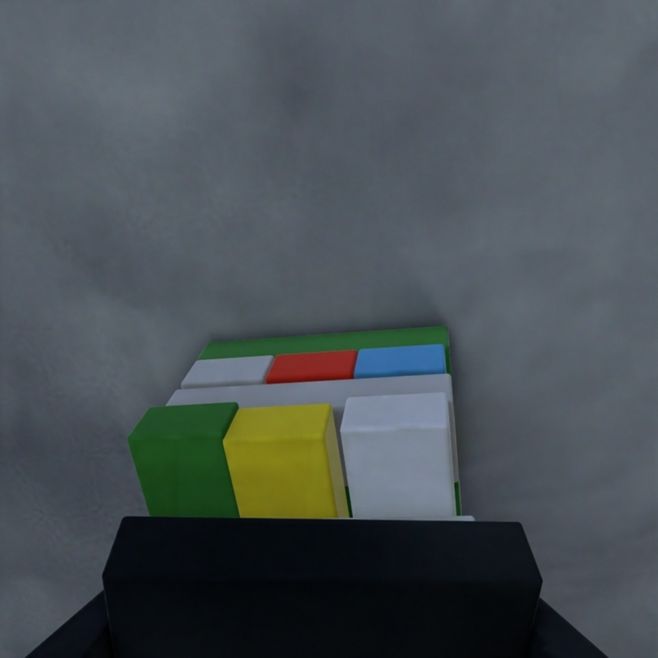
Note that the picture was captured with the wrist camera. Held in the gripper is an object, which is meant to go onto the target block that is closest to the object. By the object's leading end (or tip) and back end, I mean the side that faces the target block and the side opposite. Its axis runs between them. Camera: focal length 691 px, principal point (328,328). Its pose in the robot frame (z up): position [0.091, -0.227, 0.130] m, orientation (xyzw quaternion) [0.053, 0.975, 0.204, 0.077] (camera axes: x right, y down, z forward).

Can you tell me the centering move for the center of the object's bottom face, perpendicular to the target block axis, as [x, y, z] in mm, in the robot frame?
[9.1, -1.1, 0.0]
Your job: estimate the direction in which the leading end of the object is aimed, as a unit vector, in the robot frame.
[0.14, -0.07, -0.99]
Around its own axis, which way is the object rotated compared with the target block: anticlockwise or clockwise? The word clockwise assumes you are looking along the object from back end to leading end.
clockwise
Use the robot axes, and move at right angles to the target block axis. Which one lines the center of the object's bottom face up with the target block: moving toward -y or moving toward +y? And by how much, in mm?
1.1 mm -y
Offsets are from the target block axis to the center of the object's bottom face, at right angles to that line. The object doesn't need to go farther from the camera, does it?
Yes, it does.
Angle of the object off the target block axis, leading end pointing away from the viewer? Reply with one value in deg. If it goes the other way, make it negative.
-1
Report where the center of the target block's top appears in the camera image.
(280,479)
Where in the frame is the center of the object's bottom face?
(321,563)
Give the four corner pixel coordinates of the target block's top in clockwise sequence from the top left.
(219,438), (325,433), (339,518), (238,521)
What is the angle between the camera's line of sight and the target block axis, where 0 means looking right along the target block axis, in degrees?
38
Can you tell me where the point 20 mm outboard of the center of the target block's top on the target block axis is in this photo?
(250,570)
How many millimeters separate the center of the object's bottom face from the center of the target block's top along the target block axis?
17.7 mm
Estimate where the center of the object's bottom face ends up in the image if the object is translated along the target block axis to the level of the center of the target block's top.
(337,482)
